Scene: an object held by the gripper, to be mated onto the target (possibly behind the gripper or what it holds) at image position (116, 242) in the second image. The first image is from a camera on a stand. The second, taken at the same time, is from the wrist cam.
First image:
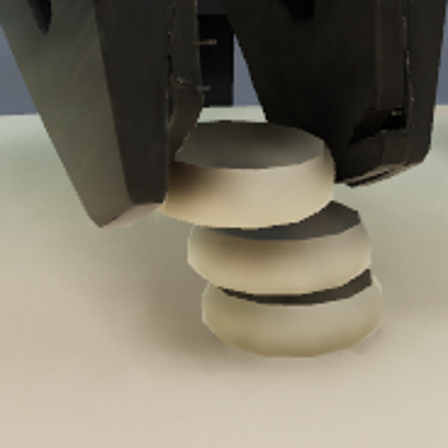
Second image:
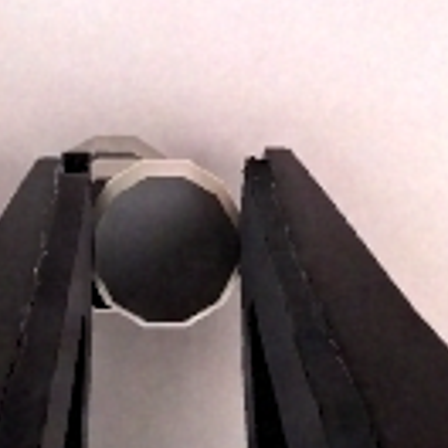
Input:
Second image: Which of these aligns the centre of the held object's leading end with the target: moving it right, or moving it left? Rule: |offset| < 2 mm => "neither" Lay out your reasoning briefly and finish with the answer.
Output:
Leading end at [164, 235], target at [116, 242]
Gap along the axis ≈ 2.9 mm
Pushed straight on, it lands at [164, 225]
Its miss has a component of 47.5 px right
Scale that way ≈ 9.45 px/mm
Offset = 47.5 / 9.45 = 5.0 mm
Answer: Left
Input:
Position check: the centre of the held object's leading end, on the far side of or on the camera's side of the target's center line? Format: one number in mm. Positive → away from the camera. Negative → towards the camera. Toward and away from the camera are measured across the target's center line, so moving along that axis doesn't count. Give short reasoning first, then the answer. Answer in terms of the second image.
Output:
The second image: leading end at [164, 235], target at [116, 242]
The first image: leading end at [236, 195], target at [280, 216]
Let g be the gap along the axis, d the offset away from the second image's camera, and s the offset to the right in the second image
s ≈ 5.0 mm
In the second image it looks -1.0 mm out along the axis: 0.36 g + 0.93 d - 0.06 s = -1.0
In the first image it looks 1.7 mm out along the axis: 0.96 g + 0.25 d - 0.13 s = 1.7
Solving: g = 2.9 mm, d = -1.9 mm
Answer: -1.9
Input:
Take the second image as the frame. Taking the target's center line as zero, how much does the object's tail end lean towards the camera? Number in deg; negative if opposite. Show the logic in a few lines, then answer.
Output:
Leading end at [164, 235]
10 mm back along its center line: [166, 267]
If it were straight, that would be at [167, 276]
The difference has a component of 9.4 px towards the camera
At about 10.77 px/mm, that's 9.4 / 10.77 = 0.9 mm
Its tail end leans asin(0.9 / 10) = 5° that way, so its leading end points away from the camera
Answer: 5
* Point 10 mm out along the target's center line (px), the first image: [281, 102]
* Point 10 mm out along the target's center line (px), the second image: [113, 283]
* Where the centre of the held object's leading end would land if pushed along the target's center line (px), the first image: [236, 230]
